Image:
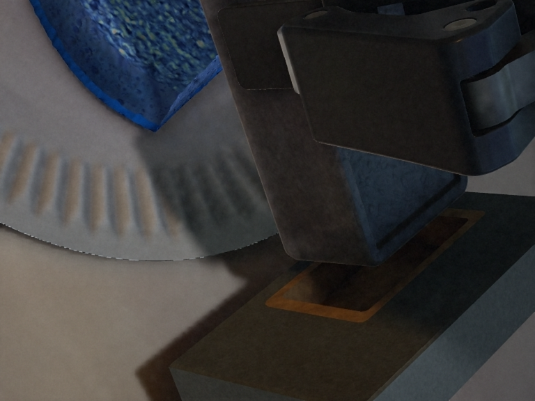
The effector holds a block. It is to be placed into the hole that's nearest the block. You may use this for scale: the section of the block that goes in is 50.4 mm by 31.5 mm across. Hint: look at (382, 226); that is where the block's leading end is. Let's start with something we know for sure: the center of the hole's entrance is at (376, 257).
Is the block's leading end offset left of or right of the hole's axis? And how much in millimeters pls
4.1 mm right

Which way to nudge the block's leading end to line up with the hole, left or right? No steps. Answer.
left

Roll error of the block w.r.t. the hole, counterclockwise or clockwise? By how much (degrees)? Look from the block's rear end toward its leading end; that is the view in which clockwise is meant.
1.4 degrees counterclockwise

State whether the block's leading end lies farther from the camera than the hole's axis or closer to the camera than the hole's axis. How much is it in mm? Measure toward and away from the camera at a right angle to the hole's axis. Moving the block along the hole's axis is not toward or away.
1.9 mm farther

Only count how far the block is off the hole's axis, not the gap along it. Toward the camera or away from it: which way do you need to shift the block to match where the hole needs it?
Toward

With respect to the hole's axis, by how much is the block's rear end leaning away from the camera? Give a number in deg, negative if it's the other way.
+1.8

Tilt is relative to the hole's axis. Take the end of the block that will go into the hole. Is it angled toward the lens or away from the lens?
Toward the lens
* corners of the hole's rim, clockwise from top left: (278, 297), (385, 210), (471, 218), (365, 312)
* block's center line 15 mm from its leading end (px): (367, 179)
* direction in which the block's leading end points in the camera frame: [0.30, 0.89, 0.35]
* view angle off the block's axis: 66.8 degrees
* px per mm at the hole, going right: 3.5
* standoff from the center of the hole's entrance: 7.9 mm
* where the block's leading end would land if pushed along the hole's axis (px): (389, 250)
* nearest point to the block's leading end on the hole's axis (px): (368, 233)
